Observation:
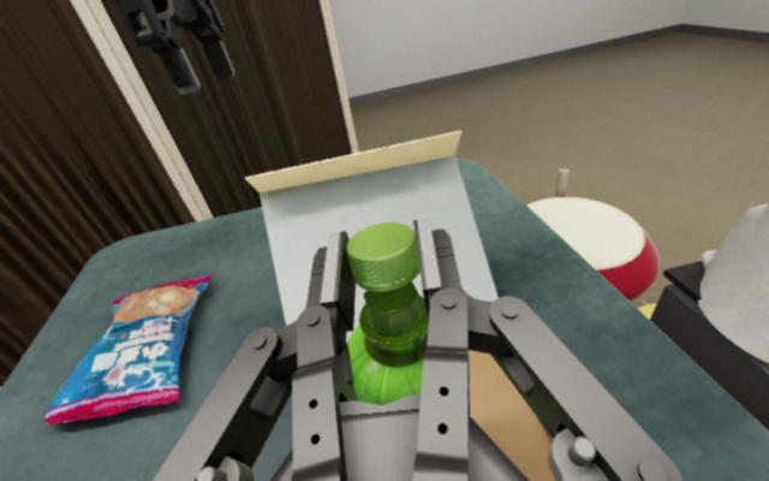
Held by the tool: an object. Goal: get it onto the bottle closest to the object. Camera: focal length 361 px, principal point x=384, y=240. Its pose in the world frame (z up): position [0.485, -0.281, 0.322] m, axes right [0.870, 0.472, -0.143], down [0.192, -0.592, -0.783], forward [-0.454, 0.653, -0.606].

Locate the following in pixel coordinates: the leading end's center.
x=387, y=269
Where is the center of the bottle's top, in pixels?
x=390, y=294
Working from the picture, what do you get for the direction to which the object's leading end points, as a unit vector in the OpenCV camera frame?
[0.20, 0.84, 0.51]
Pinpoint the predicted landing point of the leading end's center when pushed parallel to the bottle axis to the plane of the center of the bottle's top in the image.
x=390, y=286
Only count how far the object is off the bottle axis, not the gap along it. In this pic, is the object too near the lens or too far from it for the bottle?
Too far
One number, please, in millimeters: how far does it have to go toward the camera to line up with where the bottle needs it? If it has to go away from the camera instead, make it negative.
+4 mm
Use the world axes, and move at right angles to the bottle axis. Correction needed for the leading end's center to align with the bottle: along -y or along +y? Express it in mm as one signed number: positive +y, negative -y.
-4
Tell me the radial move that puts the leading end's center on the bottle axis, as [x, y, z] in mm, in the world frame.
[2.0, -4.0, 0.0]
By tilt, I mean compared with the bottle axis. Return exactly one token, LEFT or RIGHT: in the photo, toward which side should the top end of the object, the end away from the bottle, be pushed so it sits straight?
RIGHT
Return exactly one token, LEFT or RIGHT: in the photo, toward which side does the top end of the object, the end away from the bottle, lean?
LEFT
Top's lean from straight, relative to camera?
7° away from the camera.
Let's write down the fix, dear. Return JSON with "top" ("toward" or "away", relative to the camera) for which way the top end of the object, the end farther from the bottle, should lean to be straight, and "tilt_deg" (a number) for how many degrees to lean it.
{"top": "toward", "tilt_deg": 7}
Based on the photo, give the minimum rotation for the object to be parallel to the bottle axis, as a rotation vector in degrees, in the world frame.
[4, 6, 0]
